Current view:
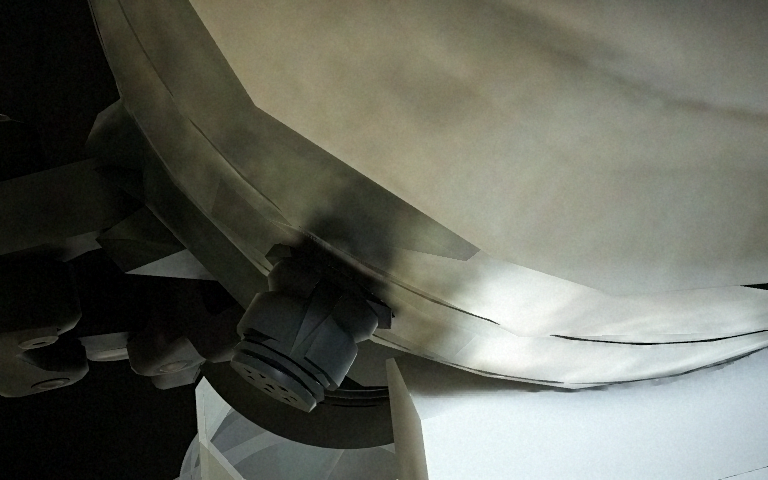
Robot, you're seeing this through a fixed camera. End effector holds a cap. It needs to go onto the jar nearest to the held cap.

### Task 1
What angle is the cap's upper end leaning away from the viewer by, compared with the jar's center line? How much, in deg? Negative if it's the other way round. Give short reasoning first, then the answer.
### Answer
Bottom at [339, 305]
10 mm back along its center line: [345, 276]
If it were straight, that would be at [340, 262]
The difference has a component of 12.0 px toward the viewer
At about 4.31 px/mm, that's 12.0 / 4.31 = 2.8 mm
Its upper end leans asin(2.8 / 10) = 16° that way, so its bottom points away from the viewer
Final answer: -16

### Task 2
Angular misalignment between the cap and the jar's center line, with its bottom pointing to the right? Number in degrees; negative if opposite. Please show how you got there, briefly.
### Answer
Bottom at [339, 305]
10 mm back along its center line: [345, 276]
If it were straight, that would be at [340, 262]
The difference has a component of 5.2 px to the right
At about 6.13 px/mm, that's 5.2 / 6.13 = 0.8 mm
Its upper end leans asin(0.8 / 10) = 5° that way, so its bottom points to the left
Final answer: -5

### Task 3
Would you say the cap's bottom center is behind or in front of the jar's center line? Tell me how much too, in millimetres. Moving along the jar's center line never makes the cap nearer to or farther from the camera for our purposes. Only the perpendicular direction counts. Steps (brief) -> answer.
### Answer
Bottom at [339, 305], jar at [324, 404]
Gap along the axis ≈ 32.4 mm
Pushed straight on, it lands at [338, 433]
Its miss has a component of 29.1 px toward the viewer
Scale that way ≈ 4.22 px/mm
Offset = 29.1 / 4.22 = 6.9 mm
Final answer: In front, 6.9 mm
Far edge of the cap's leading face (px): [344, 170]
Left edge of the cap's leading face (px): [180, 298]
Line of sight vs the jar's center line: 42°
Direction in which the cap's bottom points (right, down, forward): [-0.11, 0.50, 0.86]
